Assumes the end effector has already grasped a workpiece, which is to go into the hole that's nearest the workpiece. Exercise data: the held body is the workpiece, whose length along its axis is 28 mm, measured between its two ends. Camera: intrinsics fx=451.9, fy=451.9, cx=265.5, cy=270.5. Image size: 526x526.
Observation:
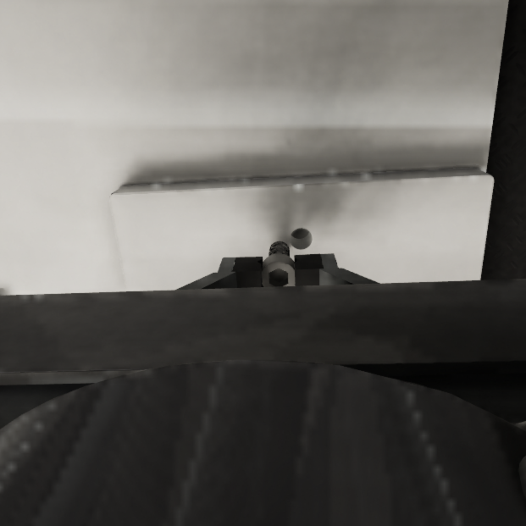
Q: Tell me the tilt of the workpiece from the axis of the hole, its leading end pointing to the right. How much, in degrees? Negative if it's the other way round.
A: 1.0
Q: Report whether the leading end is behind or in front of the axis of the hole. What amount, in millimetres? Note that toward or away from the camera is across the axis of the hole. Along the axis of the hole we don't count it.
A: Behind, 3.3 mm
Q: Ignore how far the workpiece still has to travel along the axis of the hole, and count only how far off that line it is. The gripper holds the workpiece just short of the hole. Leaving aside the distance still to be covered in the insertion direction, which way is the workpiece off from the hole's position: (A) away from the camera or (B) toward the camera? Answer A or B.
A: A
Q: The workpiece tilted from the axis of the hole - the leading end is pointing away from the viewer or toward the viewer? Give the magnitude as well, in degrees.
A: Toward, 0.4°
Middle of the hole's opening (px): (301, 238)
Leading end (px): (279, 250)
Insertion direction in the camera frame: [0.02, -0.38, 0.92]
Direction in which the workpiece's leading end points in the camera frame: [0.04, -0.39, 0.92]
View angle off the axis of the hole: 18.6°
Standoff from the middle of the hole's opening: 2.1 mm
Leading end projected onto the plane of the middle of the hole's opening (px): (279, 248)
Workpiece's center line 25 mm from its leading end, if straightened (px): (279, 274)
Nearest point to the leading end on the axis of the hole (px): (301, 240)
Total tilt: 1.1°
